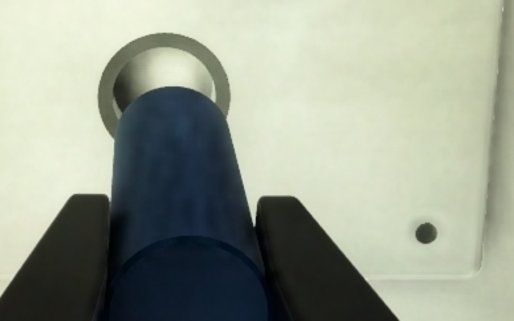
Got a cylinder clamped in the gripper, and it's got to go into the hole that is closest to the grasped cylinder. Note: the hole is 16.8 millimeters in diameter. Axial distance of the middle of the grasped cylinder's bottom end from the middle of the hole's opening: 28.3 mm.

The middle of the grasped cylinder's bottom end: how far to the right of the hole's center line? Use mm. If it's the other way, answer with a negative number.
0.5

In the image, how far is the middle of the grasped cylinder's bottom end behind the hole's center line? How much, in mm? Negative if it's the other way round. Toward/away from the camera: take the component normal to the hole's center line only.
-1.7

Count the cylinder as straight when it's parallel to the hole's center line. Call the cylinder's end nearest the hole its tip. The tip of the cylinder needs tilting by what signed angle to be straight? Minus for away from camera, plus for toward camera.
-1.9°

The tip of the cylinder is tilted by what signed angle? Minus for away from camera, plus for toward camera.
+1.9°
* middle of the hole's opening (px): [164, 97]
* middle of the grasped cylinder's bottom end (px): [172, 140]
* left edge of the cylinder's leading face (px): [114, 147]
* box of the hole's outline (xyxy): [112, 47, 215, 147]
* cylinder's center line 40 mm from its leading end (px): [184, 272]
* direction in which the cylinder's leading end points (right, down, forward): [-0.03, -0.25, 0.97]
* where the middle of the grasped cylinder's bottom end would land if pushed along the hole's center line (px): [165, 87]
